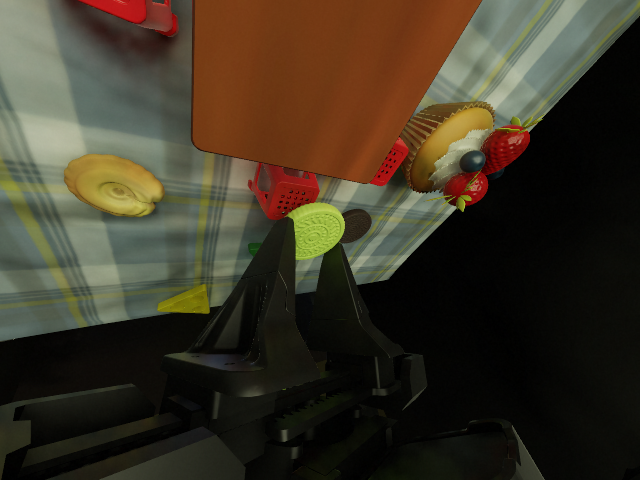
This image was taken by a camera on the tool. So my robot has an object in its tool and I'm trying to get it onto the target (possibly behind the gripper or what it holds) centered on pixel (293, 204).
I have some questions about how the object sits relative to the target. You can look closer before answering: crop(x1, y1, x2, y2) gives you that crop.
crop(260, 170, 370, 280)
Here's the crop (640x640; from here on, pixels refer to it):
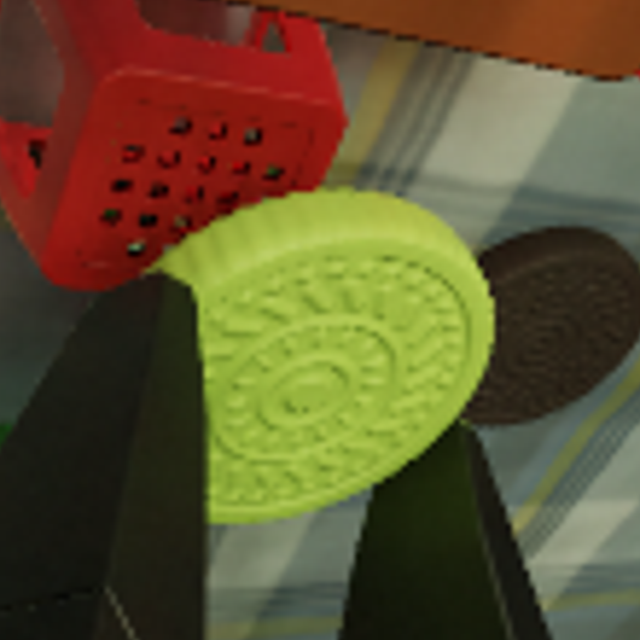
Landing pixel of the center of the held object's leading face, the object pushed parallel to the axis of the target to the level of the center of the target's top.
(254, 276)
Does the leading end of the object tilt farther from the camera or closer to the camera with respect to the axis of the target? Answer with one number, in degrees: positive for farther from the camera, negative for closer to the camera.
-0.5
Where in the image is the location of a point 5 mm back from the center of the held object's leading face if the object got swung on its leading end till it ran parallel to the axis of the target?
(300, 379)
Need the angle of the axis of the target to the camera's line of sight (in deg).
41.5°
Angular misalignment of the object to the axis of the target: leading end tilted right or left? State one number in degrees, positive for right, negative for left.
-0.6
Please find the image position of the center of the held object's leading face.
(285, 347)
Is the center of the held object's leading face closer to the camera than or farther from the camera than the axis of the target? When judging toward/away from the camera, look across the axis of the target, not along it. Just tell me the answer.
Farther
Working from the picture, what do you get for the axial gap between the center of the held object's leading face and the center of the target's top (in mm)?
11.8 mm
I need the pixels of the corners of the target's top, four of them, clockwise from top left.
(100, 58), (363, 104), (268, 307), (30, 290)
